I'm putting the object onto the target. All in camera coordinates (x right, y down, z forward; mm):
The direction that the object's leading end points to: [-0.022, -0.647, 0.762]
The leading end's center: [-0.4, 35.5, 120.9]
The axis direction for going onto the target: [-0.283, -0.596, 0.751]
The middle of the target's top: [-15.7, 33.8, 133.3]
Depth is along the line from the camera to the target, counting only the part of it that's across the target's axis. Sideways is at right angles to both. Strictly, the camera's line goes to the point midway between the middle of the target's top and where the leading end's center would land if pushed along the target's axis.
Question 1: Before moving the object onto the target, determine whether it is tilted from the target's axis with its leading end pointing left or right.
Right
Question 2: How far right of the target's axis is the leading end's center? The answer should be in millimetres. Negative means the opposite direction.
12
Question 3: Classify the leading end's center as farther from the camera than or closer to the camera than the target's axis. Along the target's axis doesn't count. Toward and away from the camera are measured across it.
Closer
